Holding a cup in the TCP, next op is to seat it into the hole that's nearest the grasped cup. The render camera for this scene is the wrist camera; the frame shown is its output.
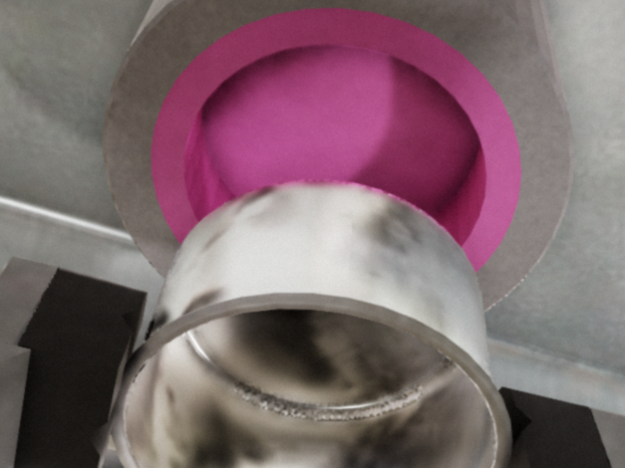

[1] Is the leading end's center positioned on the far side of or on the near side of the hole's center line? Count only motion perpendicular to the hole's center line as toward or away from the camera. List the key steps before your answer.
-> Leading end at [323, 304], hole at [332, 186]
Gap along the axis ≈ 21.2 mm
Pushed straight in, it lands at [335, 206]
Its miss has a component of 19.3 px to the far side
Scale that way ≈ 5.88 px/mm
Offset = 19.3 / 5.88 = 3.3 mm
=> Far side
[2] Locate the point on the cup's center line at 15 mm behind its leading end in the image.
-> [313, 391]
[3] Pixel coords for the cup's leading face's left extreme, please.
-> [169, 286]
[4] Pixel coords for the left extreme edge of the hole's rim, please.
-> [183, 167]
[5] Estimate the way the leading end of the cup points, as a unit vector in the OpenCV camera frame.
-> [0.09, -0.68, 0.73]
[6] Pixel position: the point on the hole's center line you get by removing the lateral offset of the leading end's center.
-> [319, 284]
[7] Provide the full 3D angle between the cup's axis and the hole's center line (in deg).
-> 1
